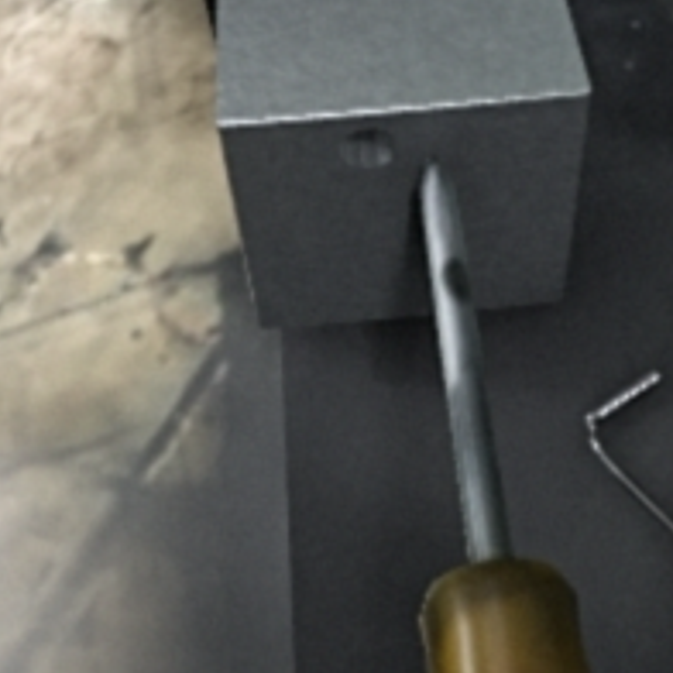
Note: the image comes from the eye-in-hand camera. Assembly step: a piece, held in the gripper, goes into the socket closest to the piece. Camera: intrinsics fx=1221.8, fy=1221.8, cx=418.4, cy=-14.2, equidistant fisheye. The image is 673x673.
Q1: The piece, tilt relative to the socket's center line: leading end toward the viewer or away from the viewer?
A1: away
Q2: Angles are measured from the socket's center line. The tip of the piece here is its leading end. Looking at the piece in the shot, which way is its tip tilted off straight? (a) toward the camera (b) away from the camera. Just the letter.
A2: b
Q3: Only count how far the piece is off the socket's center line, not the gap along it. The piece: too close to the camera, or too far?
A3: Too far
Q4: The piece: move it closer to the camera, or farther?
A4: Closer
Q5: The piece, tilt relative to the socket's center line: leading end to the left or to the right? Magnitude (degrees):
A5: 0 deg
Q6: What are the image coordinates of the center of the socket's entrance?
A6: (369, 148)
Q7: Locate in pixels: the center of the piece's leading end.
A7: (433, 157)
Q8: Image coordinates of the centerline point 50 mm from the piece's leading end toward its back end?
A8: (465, 378)
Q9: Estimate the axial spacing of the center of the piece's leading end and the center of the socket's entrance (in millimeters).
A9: 2.1 mm
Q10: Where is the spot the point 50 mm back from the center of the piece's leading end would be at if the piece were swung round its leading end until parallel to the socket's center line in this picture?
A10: (468, 390)
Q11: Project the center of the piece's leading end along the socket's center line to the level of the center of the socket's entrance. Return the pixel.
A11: (431, 149)
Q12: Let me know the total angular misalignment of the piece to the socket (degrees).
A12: 5 deg
